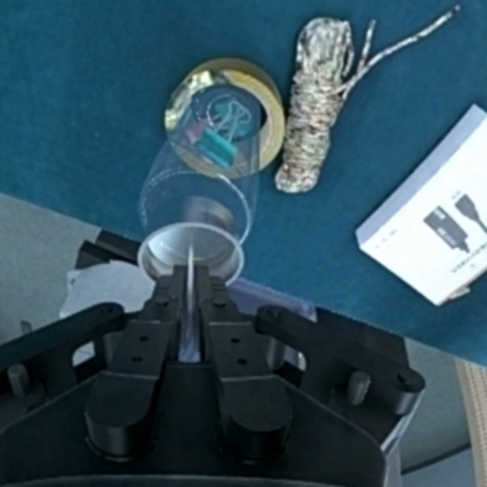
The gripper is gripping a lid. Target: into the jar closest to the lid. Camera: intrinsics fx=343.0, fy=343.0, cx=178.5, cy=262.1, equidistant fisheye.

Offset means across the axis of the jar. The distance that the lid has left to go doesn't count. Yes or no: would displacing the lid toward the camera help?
Yes
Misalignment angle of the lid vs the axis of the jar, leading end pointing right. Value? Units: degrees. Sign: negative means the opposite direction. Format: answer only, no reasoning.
-10
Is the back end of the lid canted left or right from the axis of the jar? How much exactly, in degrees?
Right, 10°
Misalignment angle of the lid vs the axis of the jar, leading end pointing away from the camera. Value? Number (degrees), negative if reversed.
-2
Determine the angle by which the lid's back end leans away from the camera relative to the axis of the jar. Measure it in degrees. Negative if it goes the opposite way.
2
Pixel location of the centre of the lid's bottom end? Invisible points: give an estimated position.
(191, 232)
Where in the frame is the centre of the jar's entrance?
(193, 218)
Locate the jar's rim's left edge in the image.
(144, 204)
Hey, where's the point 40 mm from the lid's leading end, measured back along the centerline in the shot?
(190, 294)
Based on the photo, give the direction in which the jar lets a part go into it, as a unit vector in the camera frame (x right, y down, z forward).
[0.21, -0.68, 0.70]
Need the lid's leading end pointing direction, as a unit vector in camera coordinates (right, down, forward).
[0.04, -0.74, 0.67]
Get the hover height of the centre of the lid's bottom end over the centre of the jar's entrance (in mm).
6.3 mm
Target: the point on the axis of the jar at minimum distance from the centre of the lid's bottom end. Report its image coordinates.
(191, 225)
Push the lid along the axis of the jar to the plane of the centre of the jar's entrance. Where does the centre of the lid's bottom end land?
(193, 224)
